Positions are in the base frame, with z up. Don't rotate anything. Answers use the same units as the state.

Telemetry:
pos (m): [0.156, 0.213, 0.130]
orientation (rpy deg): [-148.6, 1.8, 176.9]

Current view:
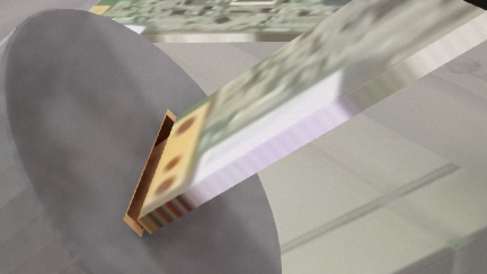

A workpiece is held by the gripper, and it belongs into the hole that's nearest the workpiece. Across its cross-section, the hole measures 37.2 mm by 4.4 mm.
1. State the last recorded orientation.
[-148.6, 1.8, 176.9]
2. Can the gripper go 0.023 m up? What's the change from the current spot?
[0.000, 0.000, 0.023]
